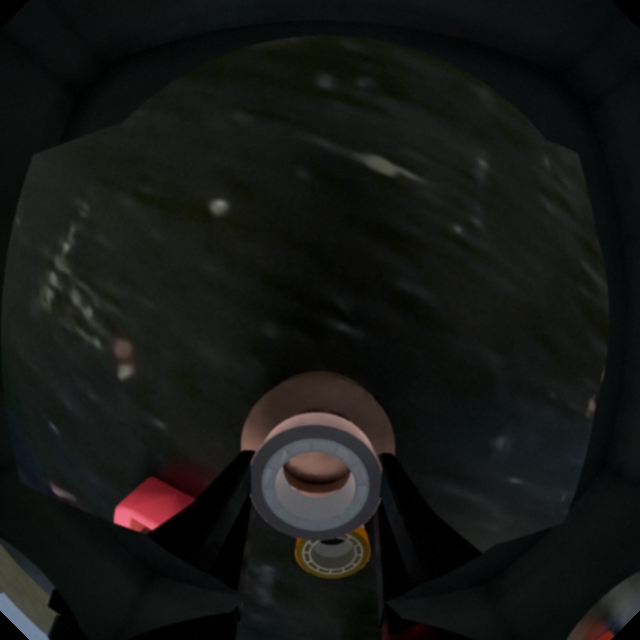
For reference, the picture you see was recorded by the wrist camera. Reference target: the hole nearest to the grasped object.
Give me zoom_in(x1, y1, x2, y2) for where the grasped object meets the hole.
zoom_in(210, 350, 420, 560)
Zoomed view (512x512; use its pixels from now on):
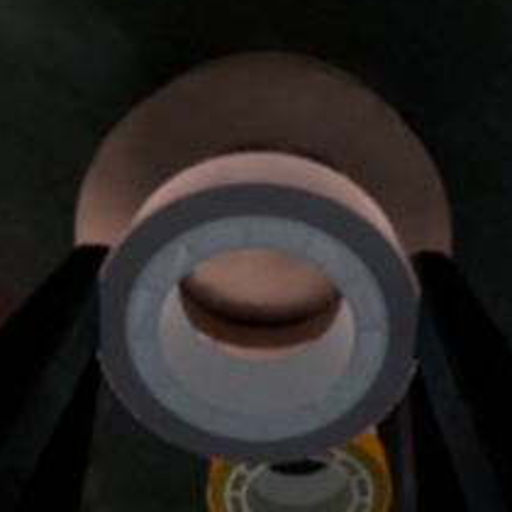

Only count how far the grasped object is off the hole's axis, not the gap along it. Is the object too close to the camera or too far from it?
Too close

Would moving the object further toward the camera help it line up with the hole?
No
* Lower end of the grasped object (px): [260, 288]
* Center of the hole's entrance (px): [261, 251]
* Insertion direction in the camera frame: [0.02, 0.10, 0.99]
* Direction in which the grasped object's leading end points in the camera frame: [0.02, 0.11, 0.99]
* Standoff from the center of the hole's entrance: 34.4 mm
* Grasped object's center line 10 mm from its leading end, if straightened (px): [258, 315]
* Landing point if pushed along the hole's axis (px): [266, 223]
